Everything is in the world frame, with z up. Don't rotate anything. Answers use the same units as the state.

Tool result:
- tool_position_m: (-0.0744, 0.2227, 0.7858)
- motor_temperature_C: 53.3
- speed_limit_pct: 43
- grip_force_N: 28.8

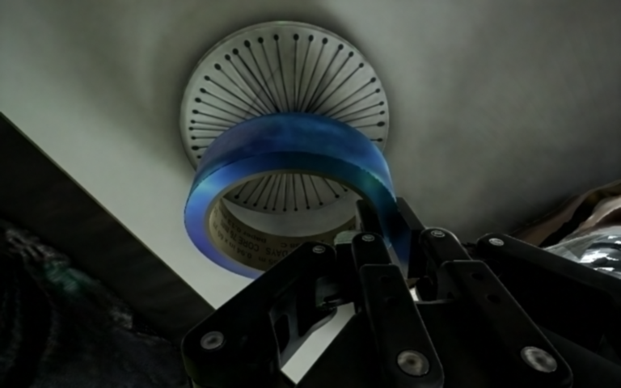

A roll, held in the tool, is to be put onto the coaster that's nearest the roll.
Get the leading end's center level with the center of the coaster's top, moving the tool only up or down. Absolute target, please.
(-0.0744, 0.2227, 0.7720)
